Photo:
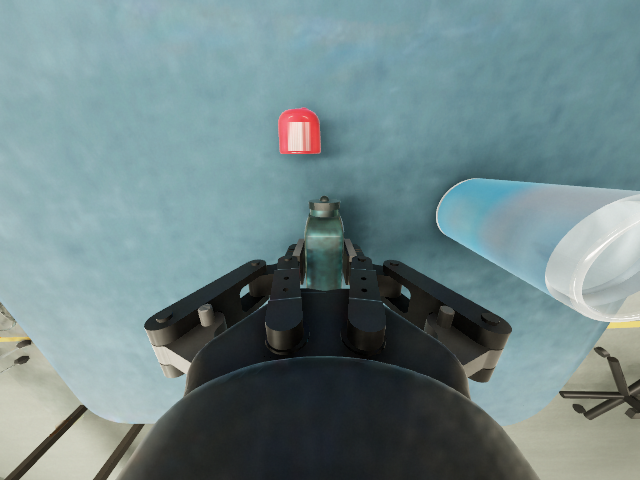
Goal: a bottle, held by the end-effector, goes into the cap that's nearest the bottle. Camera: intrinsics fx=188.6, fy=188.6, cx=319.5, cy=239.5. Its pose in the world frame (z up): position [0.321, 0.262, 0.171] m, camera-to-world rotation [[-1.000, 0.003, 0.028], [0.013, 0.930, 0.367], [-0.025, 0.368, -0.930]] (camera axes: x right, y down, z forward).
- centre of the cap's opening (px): (300, 153)
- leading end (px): (324, 195)
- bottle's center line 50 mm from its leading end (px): (324, 258)
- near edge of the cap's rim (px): (299, 153)
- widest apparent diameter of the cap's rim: 35 px
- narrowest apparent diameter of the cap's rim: 0 px
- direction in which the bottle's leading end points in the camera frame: [0.00, -0.94, -0.34]
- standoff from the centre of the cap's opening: 27.7 mm
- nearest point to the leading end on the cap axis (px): (302, 193)
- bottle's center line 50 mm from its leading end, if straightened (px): (324, 255)
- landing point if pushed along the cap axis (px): (324, 153)
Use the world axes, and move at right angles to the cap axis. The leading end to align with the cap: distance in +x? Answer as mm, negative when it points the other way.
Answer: 16.6
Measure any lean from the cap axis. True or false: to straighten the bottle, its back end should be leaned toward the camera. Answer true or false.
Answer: false
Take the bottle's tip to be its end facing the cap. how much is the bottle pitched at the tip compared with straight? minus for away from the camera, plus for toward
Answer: -6°
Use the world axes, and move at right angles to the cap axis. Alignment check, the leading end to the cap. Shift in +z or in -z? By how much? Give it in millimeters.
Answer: Can't tell exactly from this view: probably between 13.0 mm -z and 12.0 mm +z. I'd look again from closer, or from another side.
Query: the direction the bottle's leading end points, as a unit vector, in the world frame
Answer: [-0.01, -1.00, -0.03]
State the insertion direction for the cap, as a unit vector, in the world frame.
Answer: [0.00, -1.00, 0.07]
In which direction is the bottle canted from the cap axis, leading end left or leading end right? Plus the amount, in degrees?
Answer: right, 1°
